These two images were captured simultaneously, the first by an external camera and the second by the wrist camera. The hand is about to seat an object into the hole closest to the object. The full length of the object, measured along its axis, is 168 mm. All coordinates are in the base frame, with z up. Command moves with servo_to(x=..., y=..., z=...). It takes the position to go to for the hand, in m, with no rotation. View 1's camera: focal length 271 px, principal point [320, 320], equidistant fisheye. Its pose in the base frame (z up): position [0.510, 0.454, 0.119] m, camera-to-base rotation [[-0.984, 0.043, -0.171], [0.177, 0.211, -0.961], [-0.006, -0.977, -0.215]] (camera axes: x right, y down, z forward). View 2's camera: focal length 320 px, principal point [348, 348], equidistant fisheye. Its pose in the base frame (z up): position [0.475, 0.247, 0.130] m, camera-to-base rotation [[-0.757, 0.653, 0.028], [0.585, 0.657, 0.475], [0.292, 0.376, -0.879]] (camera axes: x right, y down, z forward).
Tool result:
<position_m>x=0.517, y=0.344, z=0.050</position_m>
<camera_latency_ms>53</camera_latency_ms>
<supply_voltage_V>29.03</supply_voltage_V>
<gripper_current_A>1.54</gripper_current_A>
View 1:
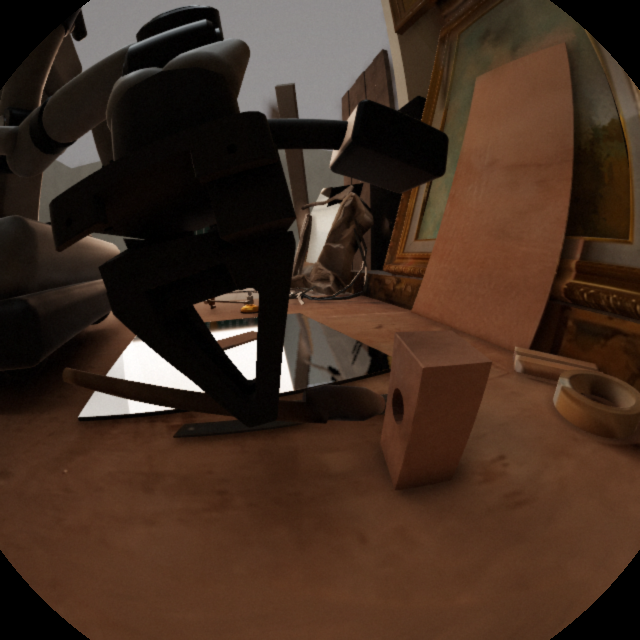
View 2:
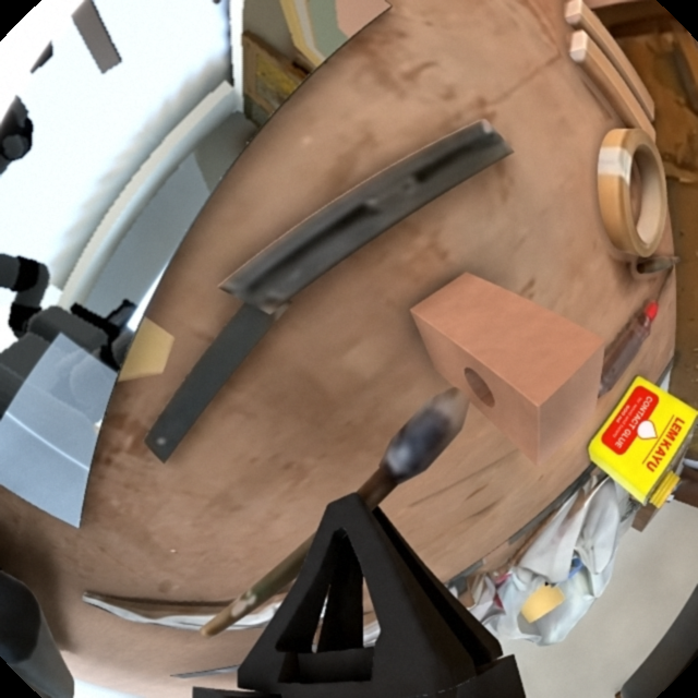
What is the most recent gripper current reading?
1.54 A
